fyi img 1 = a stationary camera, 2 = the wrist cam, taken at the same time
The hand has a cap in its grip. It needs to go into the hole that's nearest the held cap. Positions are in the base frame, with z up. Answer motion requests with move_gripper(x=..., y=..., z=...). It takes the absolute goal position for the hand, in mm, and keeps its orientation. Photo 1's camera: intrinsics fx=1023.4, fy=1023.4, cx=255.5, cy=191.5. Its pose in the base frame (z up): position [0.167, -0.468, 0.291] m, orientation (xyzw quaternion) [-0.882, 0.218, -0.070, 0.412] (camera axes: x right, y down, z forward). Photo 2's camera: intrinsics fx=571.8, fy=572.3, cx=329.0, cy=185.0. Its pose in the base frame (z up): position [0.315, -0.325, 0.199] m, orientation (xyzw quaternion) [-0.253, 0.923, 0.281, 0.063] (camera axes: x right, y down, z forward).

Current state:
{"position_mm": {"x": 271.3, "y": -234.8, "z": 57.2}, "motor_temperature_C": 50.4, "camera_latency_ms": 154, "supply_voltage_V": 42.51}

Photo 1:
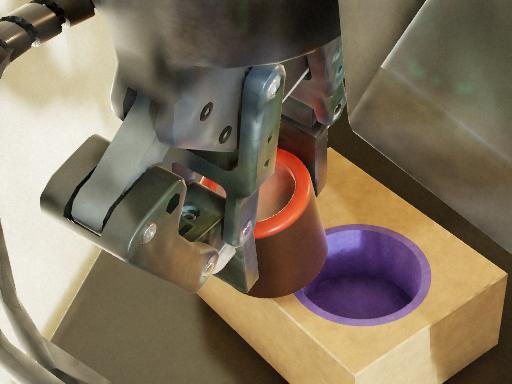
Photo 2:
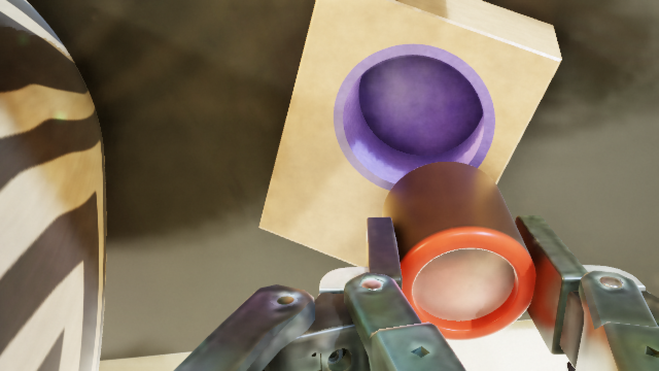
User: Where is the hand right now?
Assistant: {"x": 271.3, "y": -234.8, "z": 57.2}
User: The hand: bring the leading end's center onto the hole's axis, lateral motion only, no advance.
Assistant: move_gripper(x=294.8, y=-253.8, z=57.2)
